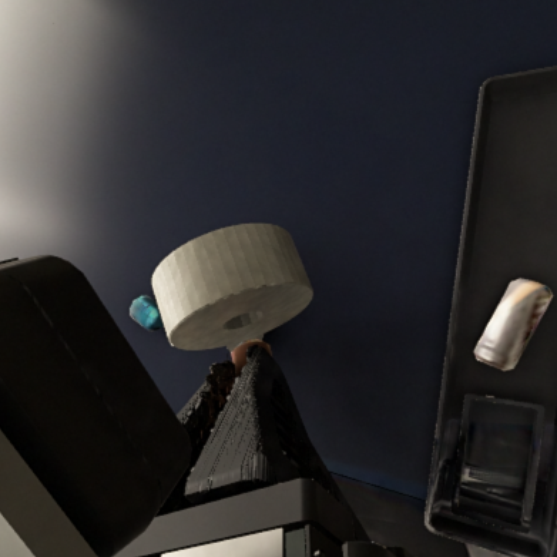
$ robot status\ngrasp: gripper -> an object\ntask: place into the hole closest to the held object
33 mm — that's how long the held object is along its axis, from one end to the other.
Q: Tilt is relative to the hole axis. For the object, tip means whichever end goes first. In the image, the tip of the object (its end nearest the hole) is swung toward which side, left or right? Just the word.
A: right

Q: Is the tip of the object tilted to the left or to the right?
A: The tip is tilted to the right.

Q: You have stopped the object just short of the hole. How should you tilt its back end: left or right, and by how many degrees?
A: Right, 6°

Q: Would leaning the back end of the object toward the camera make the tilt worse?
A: Yes
